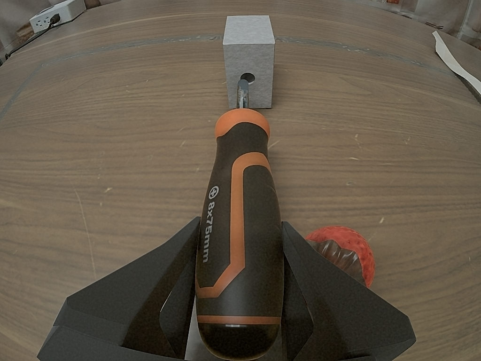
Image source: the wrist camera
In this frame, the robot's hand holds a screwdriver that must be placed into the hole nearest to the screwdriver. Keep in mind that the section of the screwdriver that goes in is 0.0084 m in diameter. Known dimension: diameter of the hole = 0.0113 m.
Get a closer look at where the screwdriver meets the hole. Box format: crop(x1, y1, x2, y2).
crop(190, 40, 290, 140)
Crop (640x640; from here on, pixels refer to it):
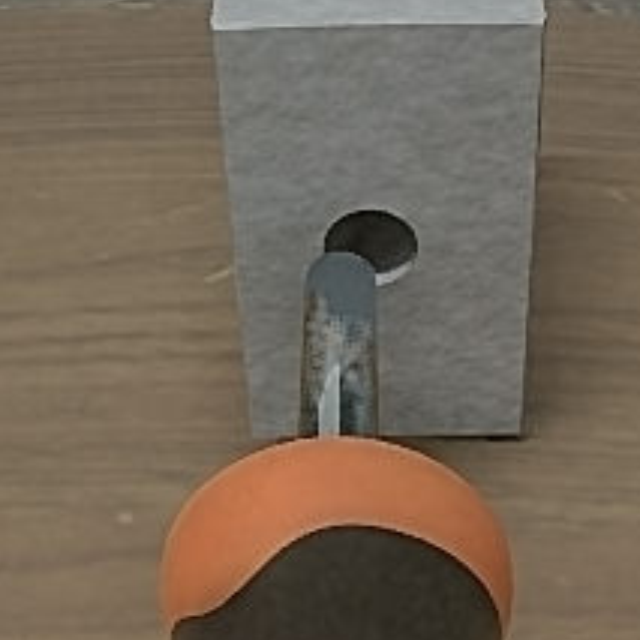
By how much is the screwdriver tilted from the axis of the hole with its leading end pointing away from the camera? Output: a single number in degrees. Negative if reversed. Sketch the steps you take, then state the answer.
If it were straight, the screwdriver would be seen about 36° from end-on
It's seen about 33° from end-on
Its back end leans 36 - 33 = 3° nearer to the camera, so its leading end points further from the camera
Answer: 3
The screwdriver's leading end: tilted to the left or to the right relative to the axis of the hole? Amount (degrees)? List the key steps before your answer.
Leading end at (340, 279)
50 mm back along its center line: (337, 568)
If it were straight, that would be at (338, 588)
The difference has a component of 0.5 px to the left
At about 10.58 px/mm, that's 0.5 / 10.58 = 0.0 mm
Its back end leans asin(0.0 / 50) = 0° that way
Answer: 0 degrees
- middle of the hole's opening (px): (370, 248)
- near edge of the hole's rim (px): (370, 209)
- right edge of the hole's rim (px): (418, 248)
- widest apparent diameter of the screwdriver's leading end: 71 px
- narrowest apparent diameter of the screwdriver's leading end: 58 px
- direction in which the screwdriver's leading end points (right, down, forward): [0.01, -0.82, 0.57]
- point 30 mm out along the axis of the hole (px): (372, 407)
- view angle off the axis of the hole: 35 degrees
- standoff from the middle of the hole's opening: 6.4 mm
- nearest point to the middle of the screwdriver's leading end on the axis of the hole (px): (370, 278)
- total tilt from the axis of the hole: 3 degrees
